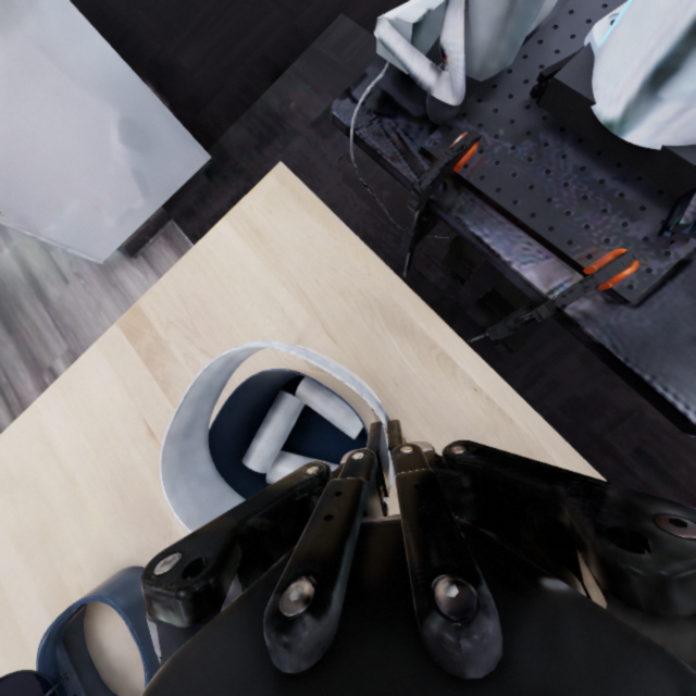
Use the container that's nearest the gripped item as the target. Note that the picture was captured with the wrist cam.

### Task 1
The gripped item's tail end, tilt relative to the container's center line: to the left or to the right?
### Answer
Right
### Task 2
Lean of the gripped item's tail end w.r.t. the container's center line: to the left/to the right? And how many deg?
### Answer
Right, 2.9°
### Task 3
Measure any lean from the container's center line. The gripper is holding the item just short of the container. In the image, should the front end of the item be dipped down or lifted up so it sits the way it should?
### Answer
down
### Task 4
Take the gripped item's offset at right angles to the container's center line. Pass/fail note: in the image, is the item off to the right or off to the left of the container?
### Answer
Off to the right
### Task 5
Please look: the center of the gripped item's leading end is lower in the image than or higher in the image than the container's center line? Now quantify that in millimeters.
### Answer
Higher, 20.9 mm
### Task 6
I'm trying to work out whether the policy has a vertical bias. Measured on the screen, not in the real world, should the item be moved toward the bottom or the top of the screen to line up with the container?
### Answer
Bottom
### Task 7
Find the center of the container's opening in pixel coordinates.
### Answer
(282, 459)
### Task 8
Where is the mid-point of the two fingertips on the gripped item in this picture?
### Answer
(388, 436)
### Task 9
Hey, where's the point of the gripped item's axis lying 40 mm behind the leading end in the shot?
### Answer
(271, 466)
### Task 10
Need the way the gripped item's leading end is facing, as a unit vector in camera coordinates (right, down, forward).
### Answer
[0.11, -0.06, 0.99]
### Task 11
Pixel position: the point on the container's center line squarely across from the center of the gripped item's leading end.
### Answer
(273, 466)
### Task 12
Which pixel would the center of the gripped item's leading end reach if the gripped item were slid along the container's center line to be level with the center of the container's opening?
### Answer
(301, 432)
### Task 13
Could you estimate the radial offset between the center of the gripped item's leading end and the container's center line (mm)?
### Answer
25.7 mm
